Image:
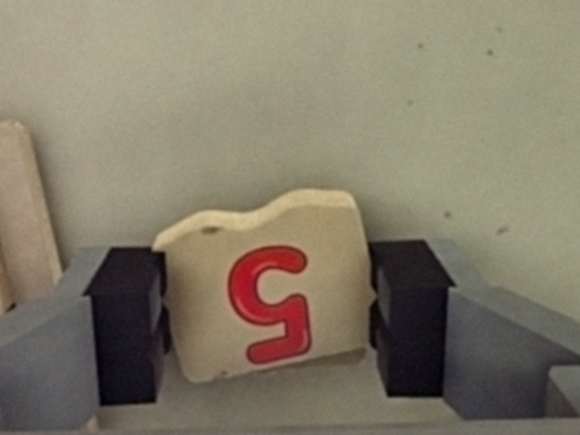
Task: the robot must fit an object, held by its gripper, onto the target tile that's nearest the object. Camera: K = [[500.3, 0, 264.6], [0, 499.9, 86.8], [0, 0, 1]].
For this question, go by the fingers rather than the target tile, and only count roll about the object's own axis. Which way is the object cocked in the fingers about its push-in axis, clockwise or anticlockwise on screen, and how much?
anticlockwise, 12°

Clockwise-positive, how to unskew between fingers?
+12°

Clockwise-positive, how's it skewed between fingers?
-12°

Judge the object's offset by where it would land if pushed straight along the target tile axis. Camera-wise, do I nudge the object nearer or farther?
farther

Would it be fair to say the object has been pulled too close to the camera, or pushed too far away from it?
pulled

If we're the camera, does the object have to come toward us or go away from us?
away from us

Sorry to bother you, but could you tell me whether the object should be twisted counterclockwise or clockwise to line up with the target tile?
Clockwise

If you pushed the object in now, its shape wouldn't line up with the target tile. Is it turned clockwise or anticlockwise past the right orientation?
It's turned anticlockwise past it.

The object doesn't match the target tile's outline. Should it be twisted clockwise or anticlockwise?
clockwise
